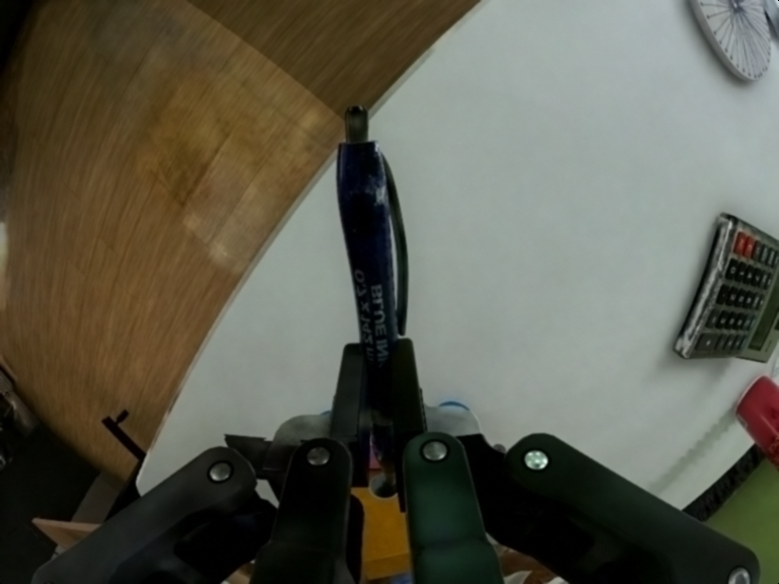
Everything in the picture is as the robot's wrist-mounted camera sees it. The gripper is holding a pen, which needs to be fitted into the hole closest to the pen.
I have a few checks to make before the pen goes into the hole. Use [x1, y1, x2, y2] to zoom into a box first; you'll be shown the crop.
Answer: [330, 420, 440, 530]
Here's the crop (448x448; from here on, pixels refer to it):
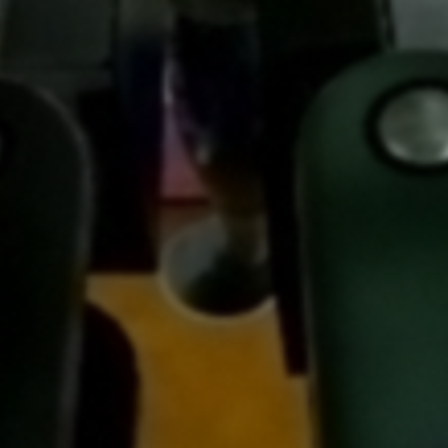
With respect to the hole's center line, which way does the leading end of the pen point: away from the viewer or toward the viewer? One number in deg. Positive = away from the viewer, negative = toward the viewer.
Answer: 4
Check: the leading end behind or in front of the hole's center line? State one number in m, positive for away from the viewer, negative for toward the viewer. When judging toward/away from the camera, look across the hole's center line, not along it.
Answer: -0.0016
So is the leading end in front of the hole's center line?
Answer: yes
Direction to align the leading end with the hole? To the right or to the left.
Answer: left
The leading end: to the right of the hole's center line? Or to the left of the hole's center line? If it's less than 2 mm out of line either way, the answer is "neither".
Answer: right
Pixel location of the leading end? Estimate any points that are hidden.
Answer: (252, 255)
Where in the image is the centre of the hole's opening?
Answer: (224, 267)
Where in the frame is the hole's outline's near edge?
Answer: (230, 316)
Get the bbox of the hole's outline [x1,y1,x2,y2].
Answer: [165, 220, 284, 316]
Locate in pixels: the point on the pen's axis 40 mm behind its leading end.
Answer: (232, 51)
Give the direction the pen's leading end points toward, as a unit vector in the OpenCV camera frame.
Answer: [0.05, 0.87, 0.49]
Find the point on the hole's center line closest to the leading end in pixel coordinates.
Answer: (222, 247)
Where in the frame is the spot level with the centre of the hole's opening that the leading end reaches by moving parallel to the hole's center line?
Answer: (254, 276)
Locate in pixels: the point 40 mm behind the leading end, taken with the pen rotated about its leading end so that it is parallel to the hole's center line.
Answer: (229, 26)
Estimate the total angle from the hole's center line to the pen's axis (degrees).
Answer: 4°
